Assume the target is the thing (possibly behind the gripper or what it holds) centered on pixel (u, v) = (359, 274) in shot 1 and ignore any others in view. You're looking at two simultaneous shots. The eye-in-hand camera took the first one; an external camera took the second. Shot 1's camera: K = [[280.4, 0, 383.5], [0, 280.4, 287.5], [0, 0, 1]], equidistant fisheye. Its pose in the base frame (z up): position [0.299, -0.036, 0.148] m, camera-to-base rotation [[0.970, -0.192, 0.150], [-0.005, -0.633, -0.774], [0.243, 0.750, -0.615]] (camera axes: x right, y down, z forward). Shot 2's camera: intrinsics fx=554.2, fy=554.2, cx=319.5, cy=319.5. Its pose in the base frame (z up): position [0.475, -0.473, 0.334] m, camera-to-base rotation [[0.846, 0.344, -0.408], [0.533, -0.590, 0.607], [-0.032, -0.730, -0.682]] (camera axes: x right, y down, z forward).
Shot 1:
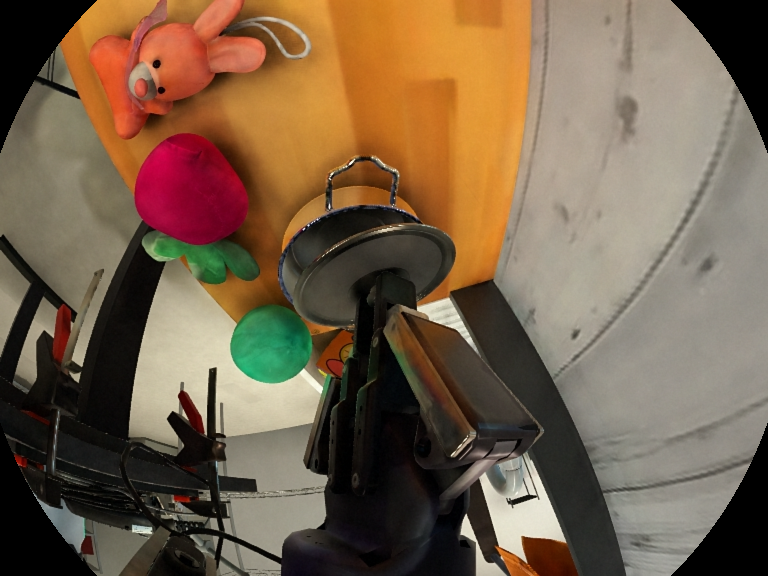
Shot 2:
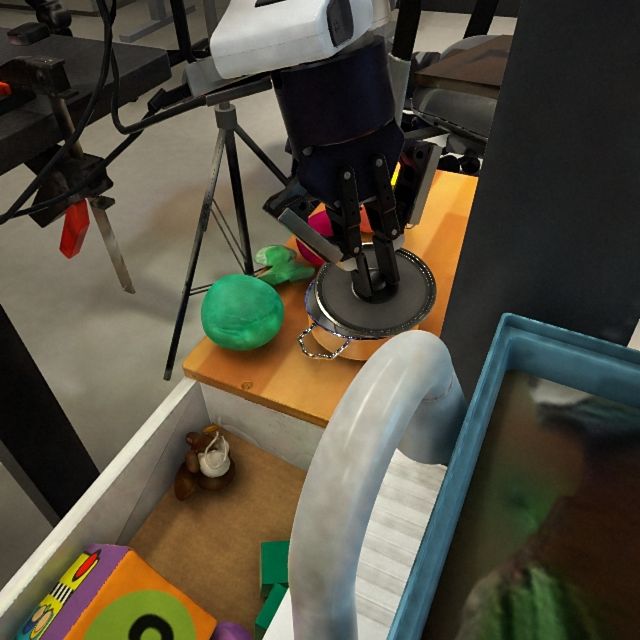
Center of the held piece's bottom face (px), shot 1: (377, 282)
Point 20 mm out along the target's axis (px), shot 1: (366, 299)
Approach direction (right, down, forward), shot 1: [-0.24, -0.75, 0.62]
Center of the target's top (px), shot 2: (364, 297)
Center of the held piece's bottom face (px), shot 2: (374, 288)
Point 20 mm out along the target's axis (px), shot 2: (364, 278)
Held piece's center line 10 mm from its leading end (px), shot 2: (375, 280)
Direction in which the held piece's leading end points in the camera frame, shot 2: [0.04, 0.59, 0.81]
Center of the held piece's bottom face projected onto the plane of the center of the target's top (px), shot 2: (374, 299)
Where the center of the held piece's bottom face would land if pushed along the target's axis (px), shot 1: (372, 268)
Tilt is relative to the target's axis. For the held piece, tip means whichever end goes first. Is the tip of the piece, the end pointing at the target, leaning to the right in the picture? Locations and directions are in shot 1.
No
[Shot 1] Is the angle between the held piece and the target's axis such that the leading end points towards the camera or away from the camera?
Towards
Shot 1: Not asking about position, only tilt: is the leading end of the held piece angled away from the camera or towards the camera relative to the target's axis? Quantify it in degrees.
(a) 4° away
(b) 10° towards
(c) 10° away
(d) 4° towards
b
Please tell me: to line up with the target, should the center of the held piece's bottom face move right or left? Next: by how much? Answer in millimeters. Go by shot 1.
8.5 mm left
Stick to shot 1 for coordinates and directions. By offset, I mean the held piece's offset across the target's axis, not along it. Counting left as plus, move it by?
8.5 mm
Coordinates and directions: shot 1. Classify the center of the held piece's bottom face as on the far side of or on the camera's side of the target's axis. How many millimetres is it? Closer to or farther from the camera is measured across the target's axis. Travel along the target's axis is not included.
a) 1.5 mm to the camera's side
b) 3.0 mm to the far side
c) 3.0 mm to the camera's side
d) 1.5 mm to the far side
a
